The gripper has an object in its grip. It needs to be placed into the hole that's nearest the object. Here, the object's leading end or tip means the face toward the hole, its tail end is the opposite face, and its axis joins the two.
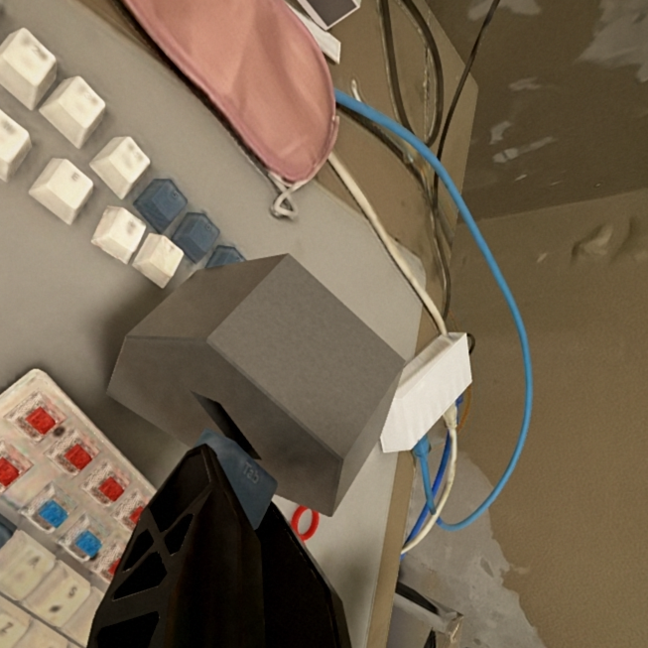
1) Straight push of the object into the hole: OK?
Not yet. Tilt the object's tail end 8 degrees left and 2 degrees closer to the camera, pivoting on its leading end. Move the object 9 mm left and 5 mm farther from the camera. Then guide it straight in.

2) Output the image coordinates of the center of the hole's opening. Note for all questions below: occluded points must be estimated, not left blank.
(229, 429)

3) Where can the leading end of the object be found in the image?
(247, 457)

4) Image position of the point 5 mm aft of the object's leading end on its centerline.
(238, 473)

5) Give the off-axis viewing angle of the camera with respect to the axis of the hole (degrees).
72

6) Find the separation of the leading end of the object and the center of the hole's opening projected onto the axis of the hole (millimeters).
4

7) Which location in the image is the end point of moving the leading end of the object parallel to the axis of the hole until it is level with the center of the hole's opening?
(257, 444)

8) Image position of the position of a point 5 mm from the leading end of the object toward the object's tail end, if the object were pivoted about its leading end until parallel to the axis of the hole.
(236, 471)
